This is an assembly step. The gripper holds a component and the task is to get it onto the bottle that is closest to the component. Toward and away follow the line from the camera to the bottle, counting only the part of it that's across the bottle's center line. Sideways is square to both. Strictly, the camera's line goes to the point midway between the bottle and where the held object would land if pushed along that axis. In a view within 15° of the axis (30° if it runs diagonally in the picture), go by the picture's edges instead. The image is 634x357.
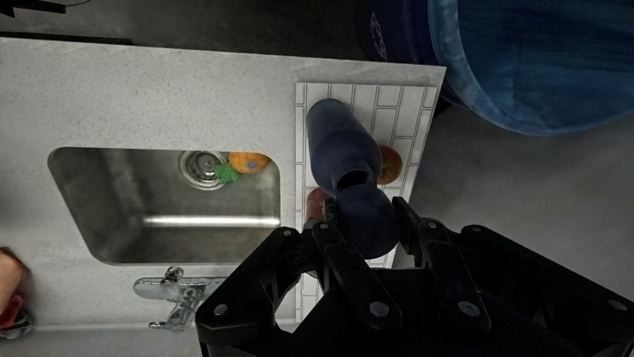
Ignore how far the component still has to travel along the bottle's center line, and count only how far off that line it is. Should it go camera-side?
No.

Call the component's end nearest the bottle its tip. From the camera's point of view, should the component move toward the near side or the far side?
Toward the far side.

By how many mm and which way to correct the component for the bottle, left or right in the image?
3.2 mm right

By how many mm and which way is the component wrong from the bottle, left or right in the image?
3.2 mm left

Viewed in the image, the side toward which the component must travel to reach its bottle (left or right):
Right

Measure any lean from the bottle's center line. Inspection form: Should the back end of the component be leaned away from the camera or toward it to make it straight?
The back end should be leaned 9° away from the camera.
